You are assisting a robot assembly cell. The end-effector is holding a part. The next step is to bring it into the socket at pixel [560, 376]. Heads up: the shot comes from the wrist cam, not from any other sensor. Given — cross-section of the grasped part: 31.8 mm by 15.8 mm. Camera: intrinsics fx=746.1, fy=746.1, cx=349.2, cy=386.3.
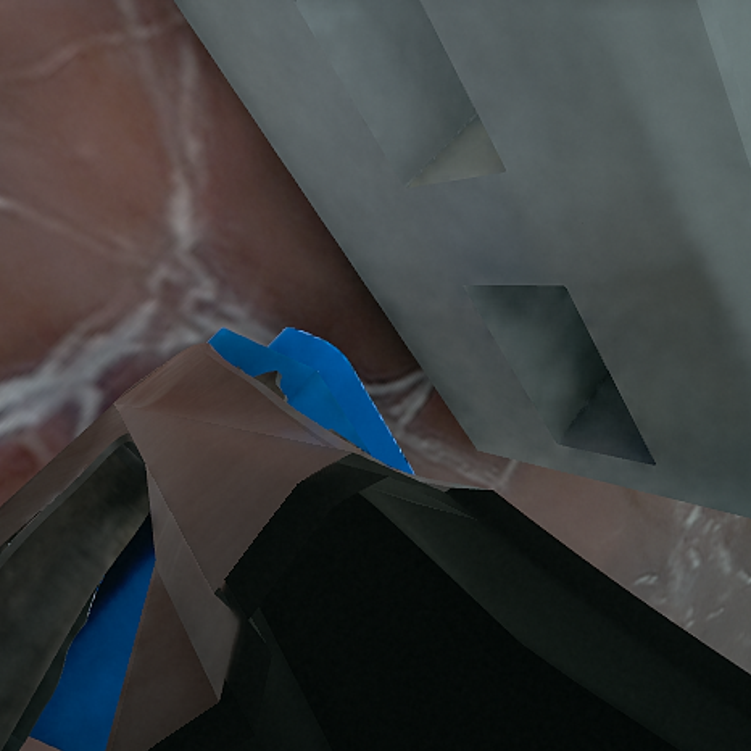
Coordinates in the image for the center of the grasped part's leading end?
(355, 408)
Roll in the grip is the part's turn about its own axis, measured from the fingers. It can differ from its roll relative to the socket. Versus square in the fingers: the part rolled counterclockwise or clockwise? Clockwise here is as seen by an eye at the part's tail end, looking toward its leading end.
clockwise
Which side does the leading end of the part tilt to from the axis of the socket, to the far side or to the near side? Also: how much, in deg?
near side, 3°
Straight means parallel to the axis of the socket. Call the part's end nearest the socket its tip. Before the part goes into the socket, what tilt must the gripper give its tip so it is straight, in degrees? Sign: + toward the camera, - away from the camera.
-3°
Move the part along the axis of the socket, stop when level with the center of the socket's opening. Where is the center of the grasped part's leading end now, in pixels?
(488, 254)
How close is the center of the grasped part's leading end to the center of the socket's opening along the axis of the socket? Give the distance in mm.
27.9 mm
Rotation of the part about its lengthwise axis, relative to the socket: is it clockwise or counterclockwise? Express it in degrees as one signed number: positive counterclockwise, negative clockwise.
-15
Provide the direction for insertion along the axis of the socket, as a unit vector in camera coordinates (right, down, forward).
[0.62, -0.70, 0.35]
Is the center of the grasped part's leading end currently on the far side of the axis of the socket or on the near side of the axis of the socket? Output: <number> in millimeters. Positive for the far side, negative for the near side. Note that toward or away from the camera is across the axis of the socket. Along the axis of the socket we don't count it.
-13.2
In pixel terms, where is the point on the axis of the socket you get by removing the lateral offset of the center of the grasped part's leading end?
(448, 526)
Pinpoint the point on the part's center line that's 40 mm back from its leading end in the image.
(103, 698)
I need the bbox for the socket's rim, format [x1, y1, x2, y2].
[462, 285, 657, 465]
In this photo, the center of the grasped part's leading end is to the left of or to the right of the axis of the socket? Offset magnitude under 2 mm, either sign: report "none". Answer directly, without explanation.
left
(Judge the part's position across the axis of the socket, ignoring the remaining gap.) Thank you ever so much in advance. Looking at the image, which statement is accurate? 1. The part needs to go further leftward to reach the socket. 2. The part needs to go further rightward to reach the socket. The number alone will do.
2
